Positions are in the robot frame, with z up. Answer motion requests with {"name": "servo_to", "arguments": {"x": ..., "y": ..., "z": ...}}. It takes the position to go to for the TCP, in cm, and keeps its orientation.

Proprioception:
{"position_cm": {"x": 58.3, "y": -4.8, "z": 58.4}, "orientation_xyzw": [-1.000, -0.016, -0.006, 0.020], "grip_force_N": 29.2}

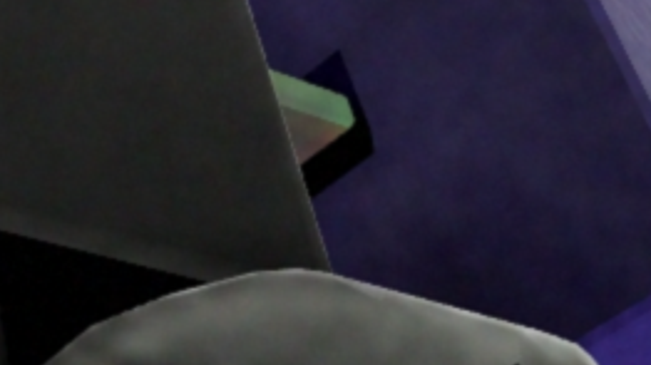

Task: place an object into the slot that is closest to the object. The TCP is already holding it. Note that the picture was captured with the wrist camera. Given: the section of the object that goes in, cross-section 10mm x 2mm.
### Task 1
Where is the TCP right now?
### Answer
{"x": 58.3, "y": -4.8, "z": 58.4}
